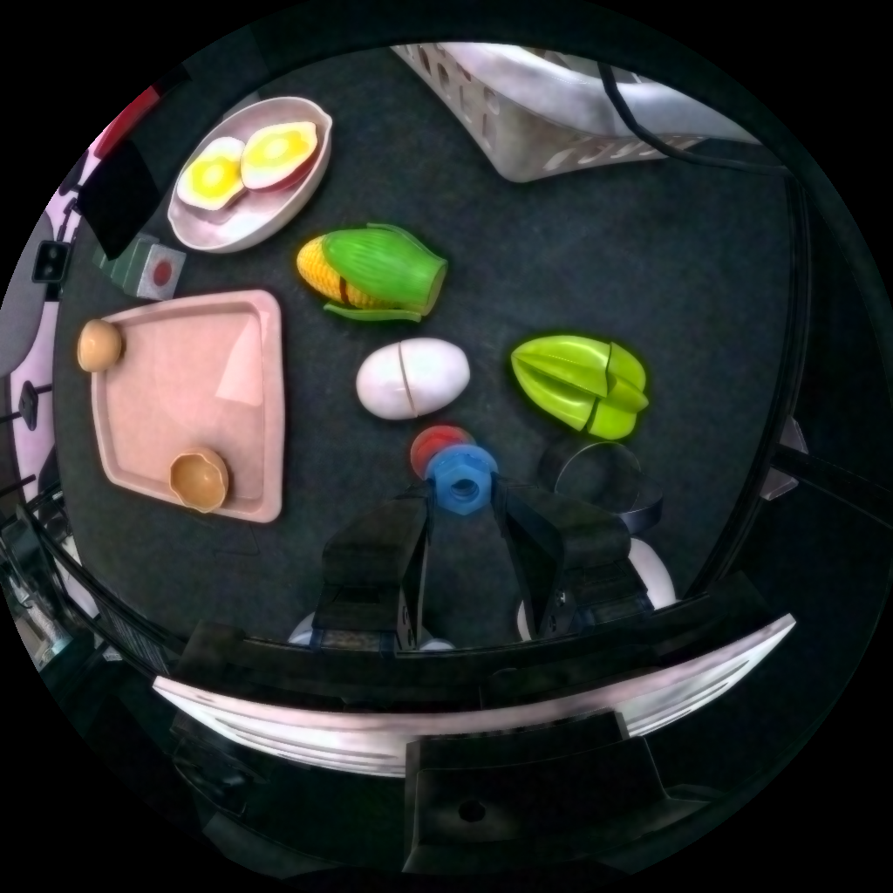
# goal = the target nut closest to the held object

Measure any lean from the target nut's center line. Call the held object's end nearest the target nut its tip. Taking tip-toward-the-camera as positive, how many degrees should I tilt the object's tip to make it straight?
-11 degrees

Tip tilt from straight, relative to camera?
11° toward the camera.

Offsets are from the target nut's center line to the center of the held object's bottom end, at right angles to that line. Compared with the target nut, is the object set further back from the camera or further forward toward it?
Further back

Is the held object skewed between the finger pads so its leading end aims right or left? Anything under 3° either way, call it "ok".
ok

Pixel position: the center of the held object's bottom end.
(461, 475)

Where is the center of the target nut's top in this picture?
(442, 463)

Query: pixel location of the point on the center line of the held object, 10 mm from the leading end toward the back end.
(463, 487)

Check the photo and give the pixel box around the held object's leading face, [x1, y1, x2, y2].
[425, 443, 498, 505]

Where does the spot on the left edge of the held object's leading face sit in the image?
(425, 479)

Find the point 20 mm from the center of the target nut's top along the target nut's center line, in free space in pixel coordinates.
(442, 477)

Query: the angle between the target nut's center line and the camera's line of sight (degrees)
18°

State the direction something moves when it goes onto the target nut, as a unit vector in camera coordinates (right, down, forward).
[-0.02, -0.26, 0.96]

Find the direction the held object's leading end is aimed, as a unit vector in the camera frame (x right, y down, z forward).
[-0.04, -0.44, 0.89]

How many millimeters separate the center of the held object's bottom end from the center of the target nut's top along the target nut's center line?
13.1 mm

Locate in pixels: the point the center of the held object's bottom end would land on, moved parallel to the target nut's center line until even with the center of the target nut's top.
(460, 466)

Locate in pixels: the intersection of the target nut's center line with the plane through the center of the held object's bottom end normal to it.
(442, 472)

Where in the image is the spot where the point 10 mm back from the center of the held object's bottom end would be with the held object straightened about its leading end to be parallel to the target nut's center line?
(463, 484)
